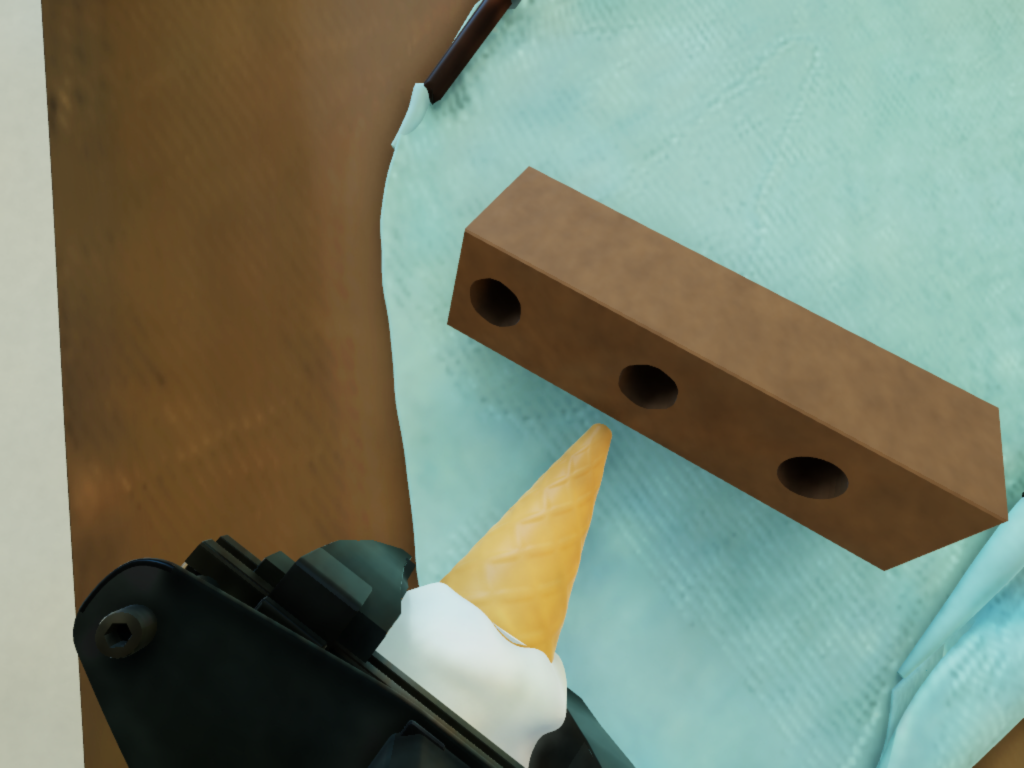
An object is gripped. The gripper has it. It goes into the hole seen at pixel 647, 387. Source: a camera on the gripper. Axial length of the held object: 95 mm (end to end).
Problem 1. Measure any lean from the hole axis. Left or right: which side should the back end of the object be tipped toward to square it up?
Right
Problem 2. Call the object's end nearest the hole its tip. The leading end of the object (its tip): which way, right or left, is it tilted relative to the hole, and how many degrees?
Right, 2.7°
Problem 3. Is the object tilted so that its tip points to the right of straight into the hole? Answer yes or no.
yes
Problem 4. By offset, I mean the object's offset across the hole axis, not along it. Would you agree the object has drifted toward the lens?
No
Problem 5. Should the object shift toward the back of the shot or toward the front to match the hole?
Toward the front
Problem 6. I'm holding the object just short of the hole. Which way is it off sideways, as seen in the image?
Left.
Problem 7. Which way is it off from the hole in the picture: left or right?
Left
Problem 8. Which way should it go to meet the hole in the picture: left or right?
Right
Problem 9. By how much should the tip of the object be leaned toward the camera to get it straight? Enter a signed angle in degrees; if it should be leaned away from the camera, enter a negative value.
-15.0°
